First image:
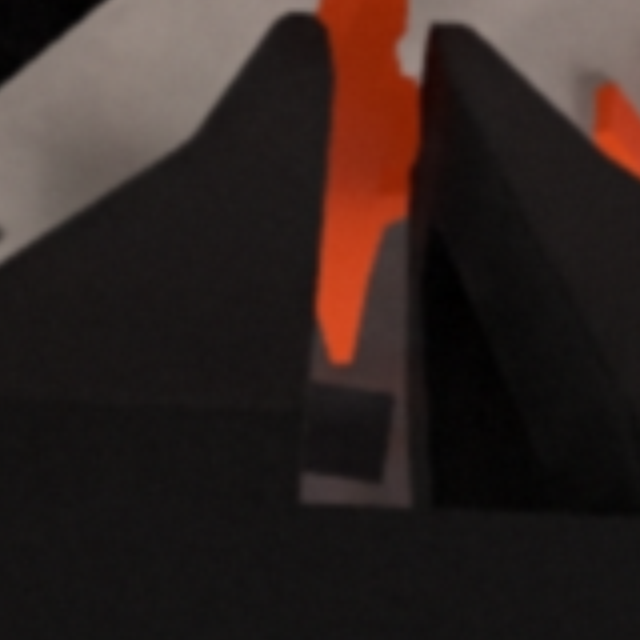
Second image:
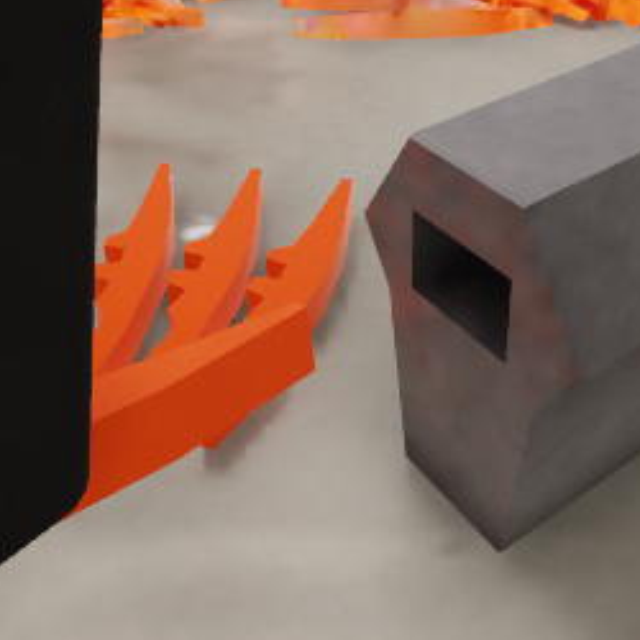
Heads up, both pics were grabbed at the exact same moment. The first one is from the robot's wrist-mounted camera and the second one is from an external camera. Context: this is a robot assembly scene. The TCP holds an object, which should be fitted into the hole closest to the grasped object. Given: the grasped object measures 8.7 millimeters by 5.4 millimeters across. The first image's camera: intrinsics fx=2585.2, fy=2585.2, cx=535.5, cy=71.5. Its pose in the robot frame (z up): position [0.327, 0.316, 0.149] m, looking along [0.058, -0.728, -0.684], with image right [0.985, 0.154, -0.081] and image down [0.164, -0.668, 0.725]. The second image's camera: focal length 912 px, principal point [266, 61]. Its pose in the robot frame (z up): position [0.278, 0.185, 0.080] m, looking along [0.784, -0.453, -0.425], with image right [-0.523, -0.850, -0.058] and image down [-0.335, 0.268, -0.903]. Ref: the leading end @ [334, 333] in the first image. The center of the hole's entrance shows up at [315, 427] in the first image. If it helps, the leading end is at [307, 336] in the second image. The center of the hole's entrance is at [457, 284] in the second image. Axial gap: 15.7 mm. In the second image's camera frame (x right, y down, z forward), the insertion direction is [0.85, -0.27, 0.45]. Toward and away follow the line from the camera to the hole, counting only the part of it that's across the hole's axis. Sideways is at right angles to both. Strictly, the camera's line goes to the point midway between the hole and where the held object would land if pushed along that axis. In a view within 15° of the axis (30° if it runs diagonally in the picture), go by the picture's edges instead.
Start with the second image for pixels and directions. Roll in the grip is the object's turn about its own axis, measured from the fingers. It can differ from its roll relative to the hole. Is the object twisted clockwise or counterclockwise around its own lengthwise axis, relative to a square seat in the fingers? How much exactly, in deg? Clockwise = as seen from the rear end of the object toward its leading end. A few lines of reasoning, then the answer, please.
Across its leading end, its midline runs from [302, 304] to [312, 367]
Square in the fingers, that would run from [305, 306] to [308, 365]
So it's rolled about 10° counterclockwise
So: 10° counterclockwise

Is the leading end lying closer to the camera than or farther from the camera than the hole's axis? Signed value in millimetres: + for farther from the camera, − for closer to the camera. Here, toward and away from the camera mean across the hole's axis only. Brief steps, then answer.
The second image: leading end at [307, 336], hole at [457, 284]
The first image: leading end at [334, 333], hole at [315, 427]
Let g be the gap along the axis, d the offset away from the second image's camera, and s the offset downward in the second image
s ≈ -1.6 mm
In the second image it looks 12.6 mm out along the axis: 0.84 g + 0.54 d + 0.01 s = 12.6
In the first image it looks 0.3 mm across the axis (right is positive): 0.68 d - 0.73 s = 0.3
Solving: g = 15.8 mm, d = -1.3 mm
So: -1.3

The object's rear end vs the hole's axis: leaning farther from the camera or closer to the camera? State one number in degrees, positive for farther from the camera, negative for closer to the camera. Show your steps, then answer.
Leading end at [307, 336]
10 mm back along its center line: [196, 383]
If it were straight, that would be at [196, 390]
The difference has a component of 2.0 px closer to the camera
At about 3.77 px/mm, that's 2.0 / 3.77 = 0.5 mm
Its rear end leans asin(0.5 / 10) = 3° that way, so its leading end points farther from the camera
So: -3

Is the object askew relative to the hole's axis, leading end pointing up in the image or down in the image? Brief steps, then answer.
Leading end at [307, 336]
10 mm back along its center line: [196, 383]
If it were straight, that would be at [196, 390]
The difference has a component of 6.3 px up in the image
At about 13.91 px/mm, that's 6.3 / 13.91 = 0.5 mm
Its rear end leans asin(0.5 / 10) = 3° that way, so its leading end points down in the image
So: down

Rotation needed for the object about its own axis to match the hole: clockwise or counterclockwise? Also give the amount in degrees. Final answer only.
17° clockwise

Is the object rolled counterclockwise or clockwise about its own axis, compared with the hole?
counterclockwise
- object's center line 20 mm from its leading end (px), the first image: [358, 181]
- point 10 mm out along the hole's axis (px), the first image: [326, 355]
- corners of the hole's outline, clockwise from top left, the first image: [249, 370], [395, 394], [382, 484], [231, 460]
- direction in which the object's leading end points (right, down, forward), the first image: [-0.15, 0.62, 0.77]
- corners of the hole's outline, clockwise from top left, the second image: [413, 209], [511, 280], [505, 364], [411, 287]
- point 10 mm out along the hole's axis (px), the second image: [367, 329]
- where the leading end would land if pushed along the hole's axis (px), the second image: [455, 263]
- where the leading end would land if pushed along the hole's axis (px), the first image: [315, 448]
